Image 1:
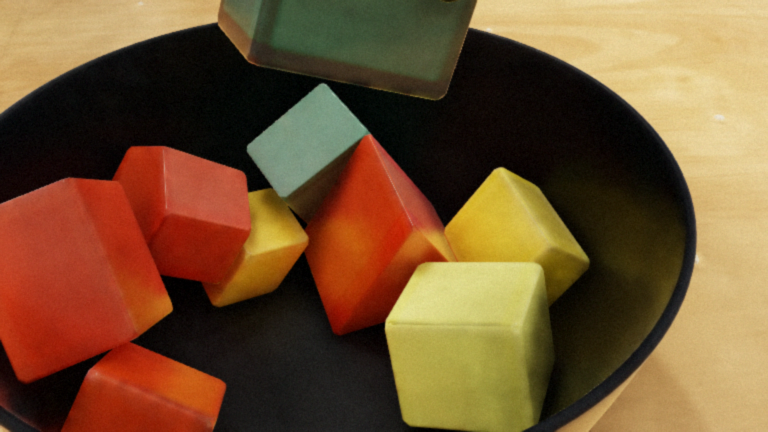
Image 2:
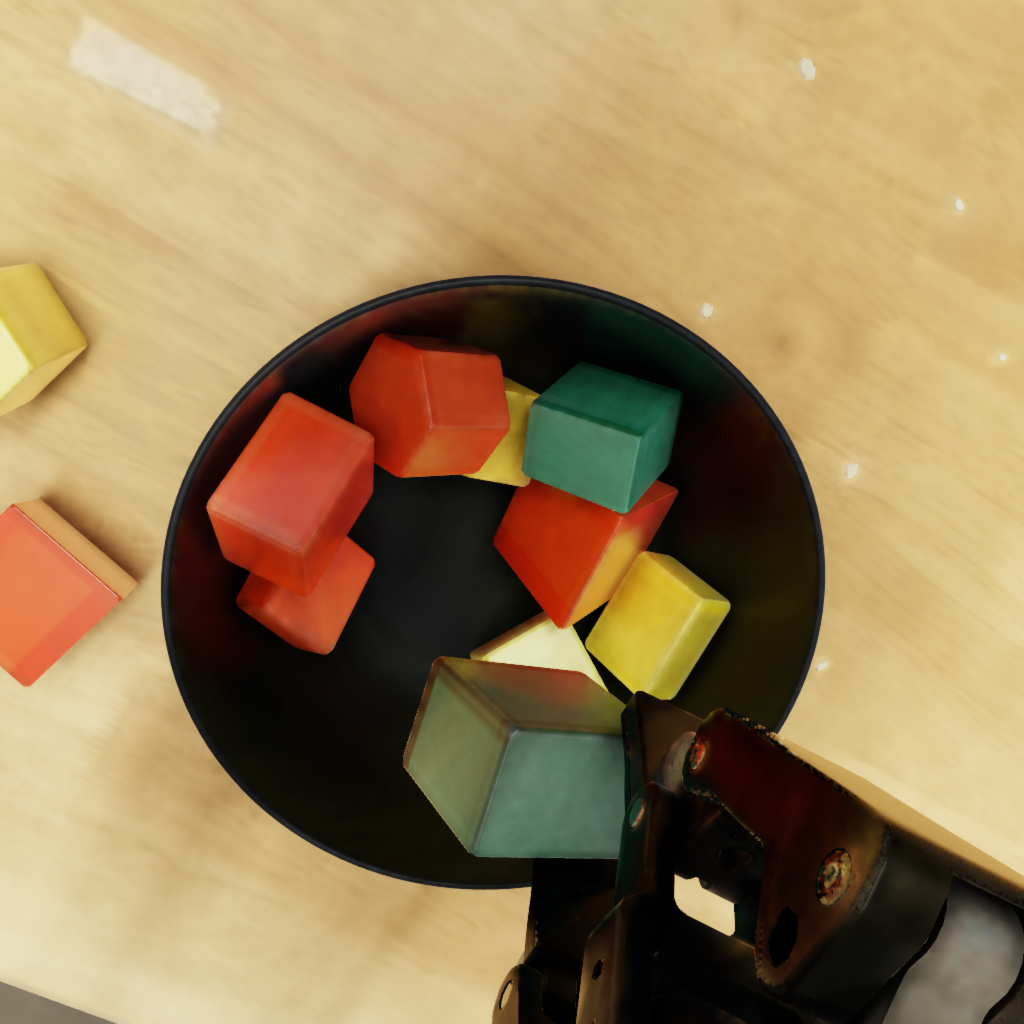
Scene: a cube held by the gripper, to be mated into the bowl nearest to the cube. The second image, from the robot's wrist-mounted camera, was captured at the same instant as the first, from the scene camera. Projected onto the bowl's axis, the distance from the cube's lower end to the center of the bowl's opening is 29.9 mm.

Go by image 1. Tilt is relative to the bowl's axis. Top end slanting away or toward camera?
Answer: away
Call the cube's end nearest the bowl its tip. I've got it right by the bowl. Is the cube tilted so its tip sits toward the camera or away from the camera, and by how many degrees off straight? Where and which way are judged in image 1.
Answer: Tip toward the camera, 14°
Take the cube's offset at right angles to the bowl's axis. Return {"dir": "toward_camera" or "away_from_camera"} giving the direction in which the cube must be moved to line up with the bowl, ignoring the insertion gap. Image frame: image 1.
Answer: {"dir": "away_from_camera"}
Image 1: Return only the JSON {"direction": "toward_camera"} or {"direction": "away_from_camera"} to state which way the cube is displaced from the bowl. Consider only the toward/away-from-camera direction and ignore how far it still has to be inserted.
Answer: {"direction": "toward_camera"}
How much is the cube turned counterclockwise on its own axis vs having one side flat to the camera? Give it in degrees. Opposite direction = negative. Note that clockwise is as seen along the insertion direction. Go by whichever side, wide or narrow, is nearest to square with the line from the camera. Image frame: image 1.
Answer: 24
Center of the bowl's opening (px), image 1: x=315, y=157
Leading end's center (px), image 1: x=329, y=63
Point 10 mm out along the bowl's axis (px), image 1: x=313, y=121
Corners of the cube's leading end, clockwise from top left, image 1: x=213, y=23, x=389, y=61, x=446, y=103, x=247, y=65
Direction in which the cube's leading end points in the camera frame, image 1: [-0.30, 0.88, 0.38]
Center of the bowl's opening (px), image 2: x=501, y=616
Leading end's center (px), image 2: x=494, y=715
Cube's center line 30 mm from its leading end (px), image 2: x=558, y=782
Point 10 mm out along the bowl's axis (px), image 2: x=503, y=632
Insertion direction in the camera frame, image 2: [-0.07, -0.31, 0.95]
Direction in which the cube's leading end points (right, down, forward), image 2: [-0.46, -0.28, 0.84]
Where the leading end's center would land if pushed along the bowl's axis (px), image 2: x=488, y=656
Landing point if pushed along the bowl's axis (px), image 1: x=335, y=184
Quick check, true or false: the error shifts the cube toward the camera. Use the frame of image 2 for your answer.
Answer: False
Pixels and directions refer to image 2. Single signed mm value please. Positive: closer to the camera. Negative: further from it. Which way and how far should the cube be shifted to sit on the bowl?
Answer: 11.0
